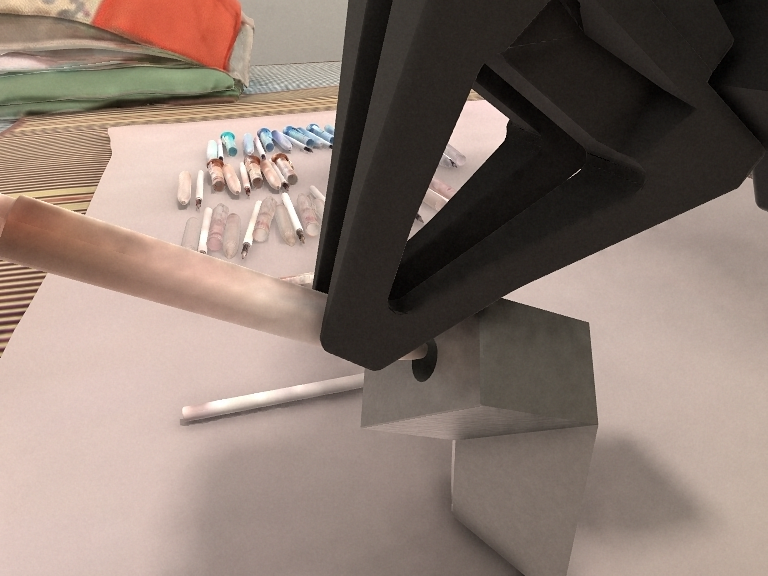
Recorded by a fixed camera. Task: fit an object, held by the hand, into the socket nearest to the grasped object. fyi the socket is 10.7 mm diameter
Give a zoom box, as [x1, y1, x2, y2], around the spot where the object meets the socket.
[300, 270, 500, 470]
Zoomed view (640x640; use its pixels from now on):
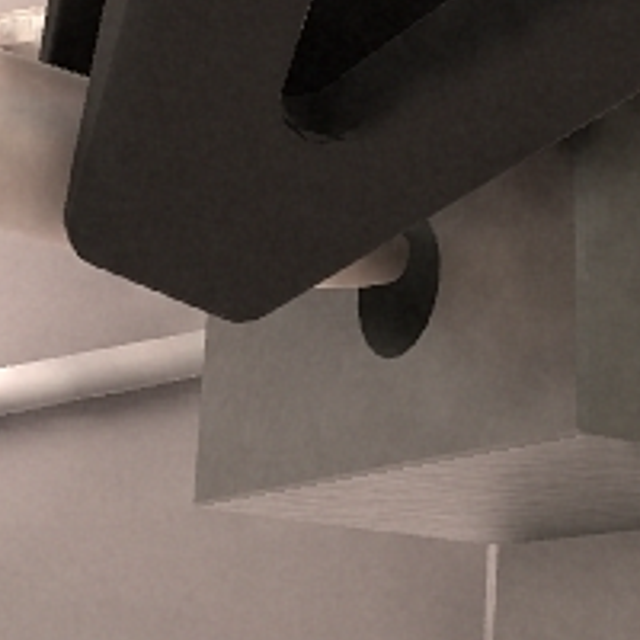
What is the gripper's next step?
Swing the object's tail end 4° toward the bottom of the picture, pivoting on its leading end. Shift the object 2 mm toward the bottom of the picture. Then push it straight in.
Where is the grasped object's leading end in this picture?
(394, 258)
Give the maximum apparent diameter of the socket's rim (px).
151 px
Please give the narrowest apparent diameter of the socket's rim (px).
79 px
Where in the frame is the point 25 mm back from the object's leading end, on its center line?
(82, 165)
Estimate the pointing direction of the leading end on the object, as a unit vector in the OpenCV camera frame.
[0.84, 0.30, 0.45]
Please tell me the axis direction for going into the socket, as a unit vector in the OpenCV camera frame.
[0.87, 0.23, 0.43]
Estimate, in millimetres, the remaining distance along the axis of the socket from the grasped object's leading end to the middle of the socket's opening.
1 mm
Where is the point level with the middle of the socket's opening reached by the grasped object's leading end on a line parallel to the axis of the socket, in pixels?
(405, 260)
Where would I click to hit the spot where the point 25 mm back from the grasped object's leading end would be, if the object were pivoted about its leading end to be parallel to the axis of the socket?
(72, 190)
